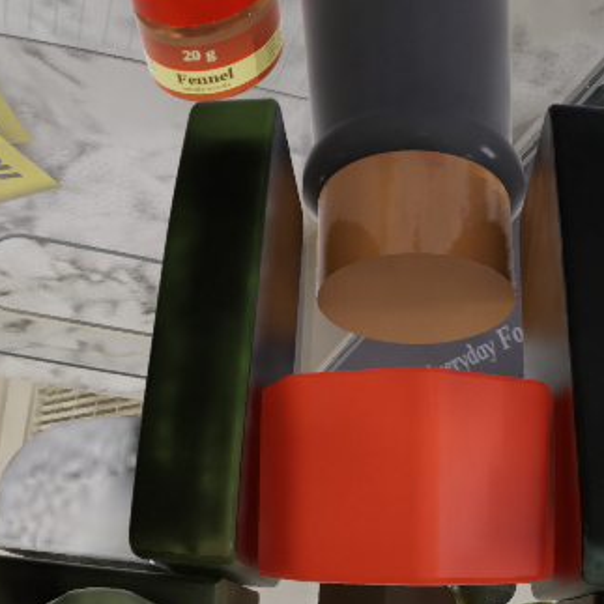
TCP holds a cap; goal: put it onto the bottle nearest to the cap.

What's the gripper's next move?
Swing the cap's tail end 10 degrees to the near side, pivoting on its leading end. Move the cap 1 mm right and 13 mm to the far side. Then guide it straight on.

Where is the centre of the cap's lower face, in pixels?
(406, 400)

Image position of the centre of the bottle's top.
(416, 303)

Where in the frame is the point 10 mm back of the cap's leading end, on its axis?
(405, 527)

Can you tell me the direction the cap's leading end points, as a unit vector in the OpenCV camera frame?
[0.02, -0.96, 0.27]

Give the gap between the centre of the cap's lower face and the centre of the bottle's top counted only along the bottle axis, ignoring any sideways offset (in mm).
15 mm

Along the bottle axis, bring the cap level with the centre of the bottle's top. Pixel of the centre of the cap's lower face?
(407, 235)

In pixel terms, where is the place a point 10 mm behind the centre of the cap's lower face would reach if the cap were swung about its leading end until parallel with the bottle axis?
(405, 525)
